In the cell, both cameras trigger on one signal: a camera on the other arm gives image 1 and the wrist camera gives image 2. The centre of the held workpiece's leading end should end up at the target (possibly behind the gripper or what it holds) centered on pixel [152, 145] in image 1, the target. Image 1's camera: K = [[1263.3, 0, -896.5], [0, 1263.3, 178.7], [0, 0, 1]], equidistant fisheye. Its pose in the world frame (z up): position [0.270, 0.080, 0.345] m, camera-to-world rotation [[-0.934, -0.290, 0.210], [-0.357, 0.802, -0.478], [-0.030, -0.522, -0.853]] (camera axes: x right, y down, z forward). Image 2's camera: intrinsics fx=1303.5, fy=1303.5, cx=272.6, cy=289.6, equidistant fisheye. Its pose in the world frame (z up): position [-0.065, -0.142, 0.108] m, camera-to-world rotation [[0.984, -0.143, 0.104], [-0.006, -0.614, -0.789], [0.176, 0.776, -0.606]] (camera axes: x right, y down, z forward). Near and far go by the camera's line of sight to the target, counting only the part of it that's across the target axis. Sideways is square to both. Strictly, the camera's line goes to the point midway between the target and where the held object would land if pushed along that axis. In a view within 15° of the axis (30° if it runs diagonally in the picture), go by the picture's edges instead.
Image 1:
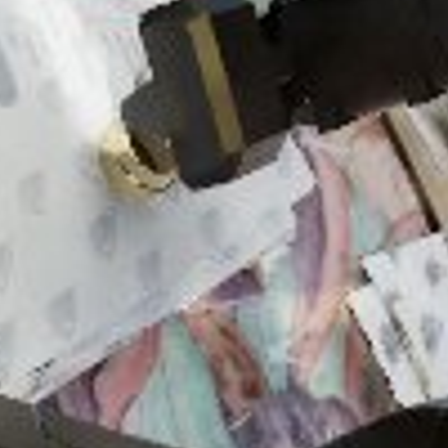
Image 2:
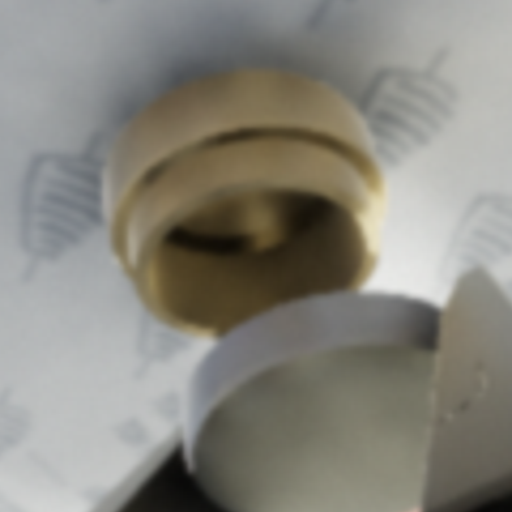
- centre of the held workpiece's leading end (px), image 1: (167, 107)
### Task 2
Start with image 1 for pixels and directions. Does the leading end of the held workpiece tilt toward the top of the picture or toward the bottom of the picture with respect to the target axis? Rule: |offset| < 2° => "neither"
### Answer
up
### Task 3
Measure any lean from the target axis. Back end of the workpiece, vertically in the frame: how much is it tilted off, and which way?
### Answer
5.9°, down
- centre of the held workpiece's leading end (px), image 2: (336, 395)
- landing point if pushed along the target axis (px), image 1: (140, 135)
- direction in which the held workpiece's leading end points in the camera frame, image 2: [-0.12, -0.72, 0.68]
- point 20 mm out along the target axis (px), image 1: (178, 118)
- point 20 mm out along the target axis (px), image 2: (285, 387)
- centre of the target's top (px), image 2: (258, 265)
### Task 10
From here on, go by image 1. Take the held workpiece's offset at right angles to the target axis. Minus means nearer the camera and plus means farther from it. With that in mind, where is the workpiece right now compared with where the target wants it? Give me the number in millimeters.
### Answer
-2.2 mm
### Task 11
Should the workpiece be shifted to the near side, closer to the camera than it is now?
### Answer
No
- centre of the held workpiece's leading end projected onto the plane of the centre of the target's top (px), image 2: (305, 270)
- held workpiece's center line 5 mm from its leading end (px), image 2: (342, 426)
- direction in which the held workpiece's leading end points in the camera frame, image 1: [0.01, 0.43, 0.90]
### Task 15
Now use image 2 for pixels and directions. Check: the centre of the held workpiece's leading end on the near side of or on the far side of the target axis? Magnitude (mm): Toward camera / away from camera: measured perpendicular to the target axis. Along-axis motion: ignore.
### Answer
far side, 3.6 mm
